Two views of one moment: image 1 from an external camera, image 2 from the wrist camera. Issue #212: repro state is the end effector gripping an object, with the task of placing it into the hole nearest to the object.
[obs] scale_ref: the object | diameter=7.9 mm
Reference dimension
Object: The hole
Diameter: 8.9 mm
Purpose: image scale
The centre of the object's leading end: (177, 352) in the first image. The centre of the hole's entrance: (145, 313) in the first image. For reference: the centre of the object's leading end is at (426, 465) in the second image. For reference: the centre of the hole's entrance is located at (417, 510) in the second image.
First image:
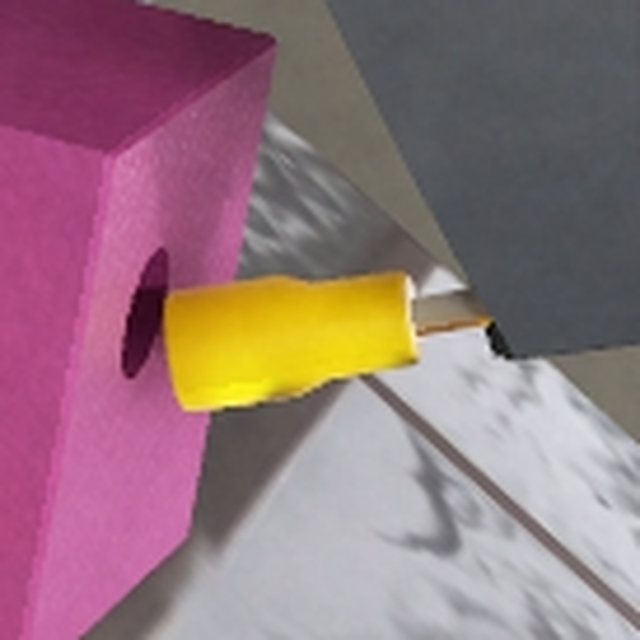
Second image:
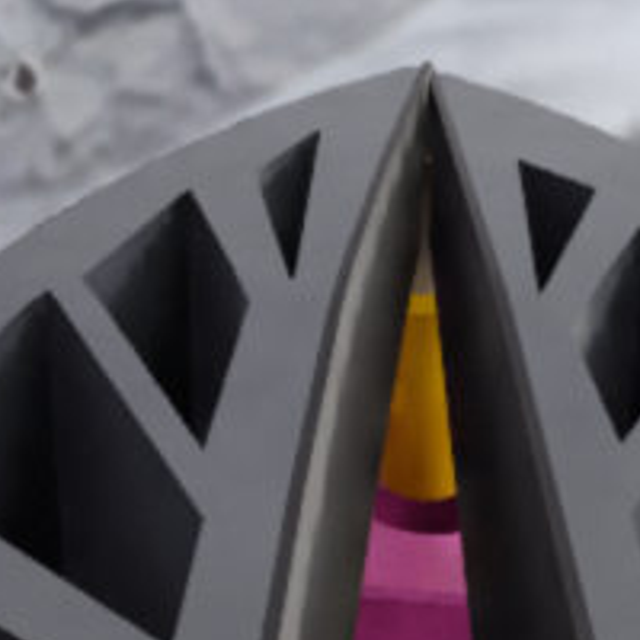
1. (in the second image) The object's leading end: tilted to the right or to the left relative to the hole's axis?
Right

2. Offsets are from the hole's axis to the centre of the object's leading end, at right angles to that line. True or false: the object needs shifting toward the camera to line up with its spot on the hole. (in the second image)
True

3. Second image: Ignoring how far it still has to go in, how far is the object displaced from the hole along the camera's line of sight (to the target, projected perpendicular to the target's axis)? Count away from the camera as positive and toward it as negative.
+1.9 mm

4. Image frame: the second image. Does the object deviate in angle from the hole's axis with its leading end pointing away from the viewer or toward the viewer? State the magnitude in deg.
Away, 22 degrees
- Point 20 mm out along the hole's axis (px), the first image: (434, 391)
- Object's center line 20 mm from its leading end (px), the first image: (477, 308)
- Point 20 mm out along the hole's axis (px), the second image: (449, 238)
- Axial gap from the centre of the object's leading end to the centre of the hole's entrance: 2.7 mm
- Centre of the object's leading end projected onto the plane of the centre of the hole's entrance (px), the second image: (422, 501)
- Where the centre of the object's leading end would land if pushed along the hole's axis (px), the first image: (138, 341)

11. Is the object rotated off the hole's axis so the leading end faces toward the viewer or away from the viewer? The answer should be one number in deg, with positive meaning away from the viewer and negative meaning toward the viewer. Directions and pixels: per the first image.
-3

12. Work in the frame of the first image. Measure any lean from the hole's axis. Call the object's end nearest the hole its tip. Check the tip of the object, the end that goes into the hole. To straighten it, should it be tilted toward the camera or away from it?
Away from it
